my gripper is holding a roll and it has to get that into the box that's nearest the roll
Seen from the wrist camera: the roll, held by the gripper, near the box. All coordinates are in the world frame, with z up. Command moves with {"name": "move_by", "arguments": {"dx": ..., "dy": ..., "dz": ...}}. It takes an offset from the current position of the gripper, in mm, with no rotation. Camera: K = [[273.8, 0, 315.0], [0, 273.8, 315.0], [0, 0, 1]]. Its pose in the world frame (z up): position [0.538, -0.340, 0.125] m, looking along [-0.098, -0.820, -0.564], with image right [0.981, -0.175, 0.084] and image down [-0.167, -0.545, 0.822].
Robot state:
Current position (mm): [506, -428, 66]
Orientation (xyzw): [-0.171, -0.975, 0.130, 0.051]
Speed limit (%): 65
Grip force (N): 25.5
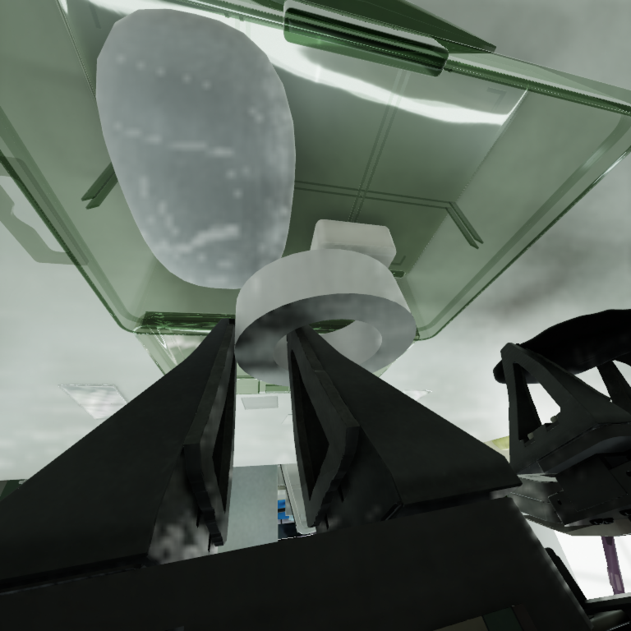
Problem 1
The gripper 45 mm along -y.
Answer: {"name": "move_by", "arguments": {"dx": 0, "dy": -45, "dz": 0}}
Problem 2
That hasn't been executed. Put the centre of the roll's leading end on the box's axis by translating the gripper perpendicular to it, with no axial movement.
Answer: {"name": "move_by", "arguments": {"dx": 3, "dy": 24, "dz": 0}}
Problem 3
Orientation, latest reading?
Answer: [-0.171, -0.975, 0.130, 0.051]
